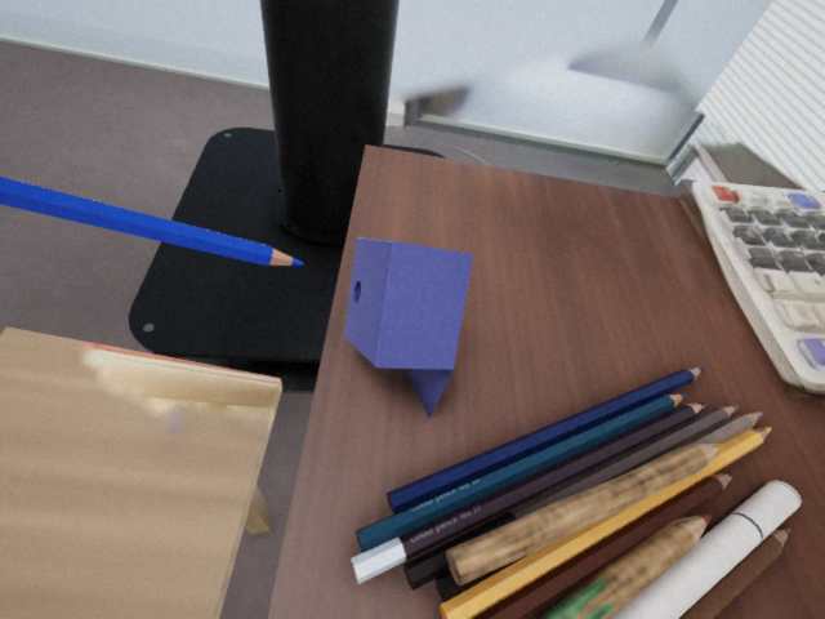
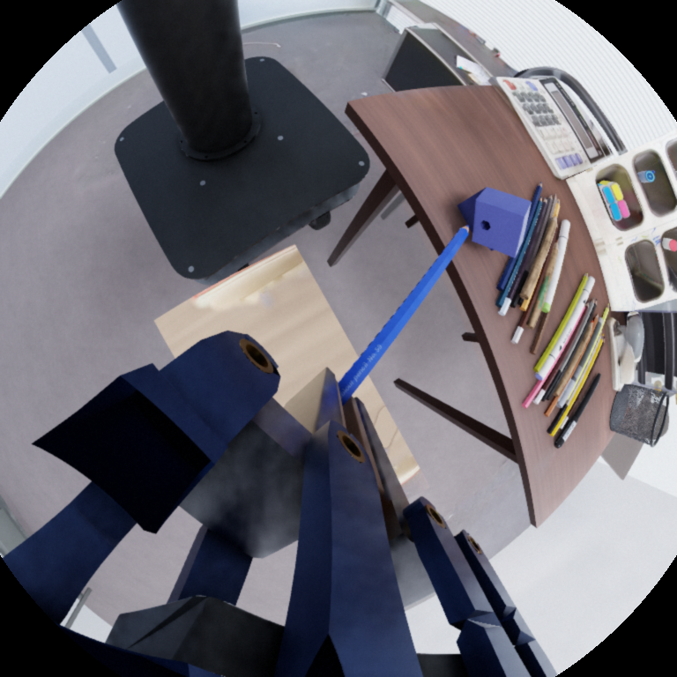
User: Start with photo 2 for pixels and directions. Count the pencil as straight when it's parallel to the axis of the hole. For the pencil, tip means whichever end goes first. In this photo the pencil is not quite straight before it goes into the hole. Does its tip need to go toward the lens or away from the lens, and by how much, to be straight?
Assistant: Toward the lens, 8°
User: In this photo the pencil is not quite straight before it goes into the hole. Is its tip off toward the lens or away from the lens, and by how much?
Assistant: Away from the lens, 8°
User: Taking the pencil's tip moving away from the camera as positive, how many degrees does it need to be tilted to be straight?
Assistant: -8°
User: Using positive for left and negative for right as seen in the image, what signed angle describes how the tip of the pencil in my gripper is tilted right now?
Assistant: 2°
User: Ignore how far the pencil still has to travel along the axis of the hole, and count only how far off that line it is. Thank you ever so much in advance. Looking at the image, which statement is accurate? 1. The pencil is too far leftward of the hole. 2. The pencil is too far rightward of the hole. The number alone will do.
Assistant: 1
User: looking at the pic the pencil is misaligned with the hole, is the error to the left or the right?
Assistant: to the left
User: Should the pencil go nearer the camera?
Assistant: No
